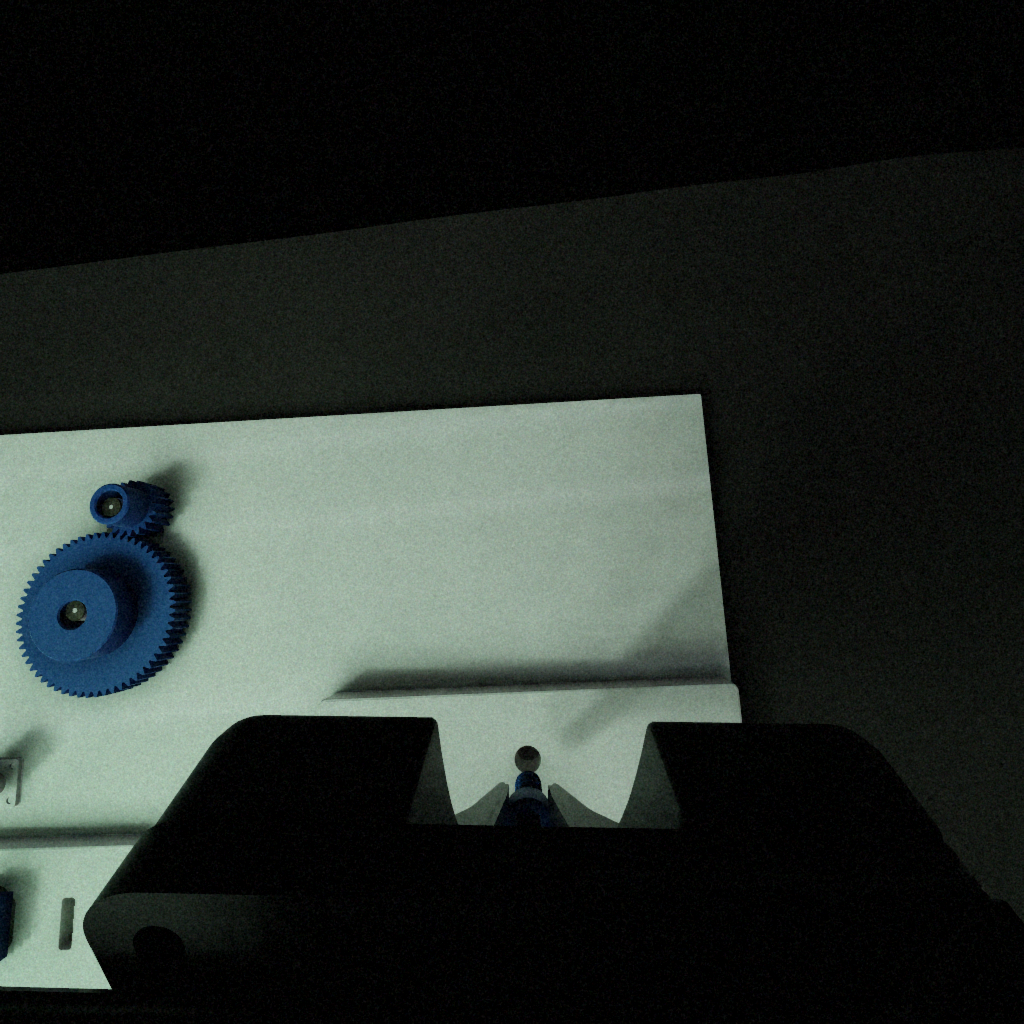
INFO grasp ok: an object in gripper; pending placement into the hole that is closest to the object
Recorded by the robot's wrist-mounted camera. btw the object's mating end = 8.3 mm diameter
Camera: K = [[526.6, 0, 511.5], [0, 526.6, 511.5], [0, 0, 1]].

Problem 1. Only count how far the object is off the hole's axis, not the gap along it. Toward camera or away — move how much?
2.1 mm toward the camera.
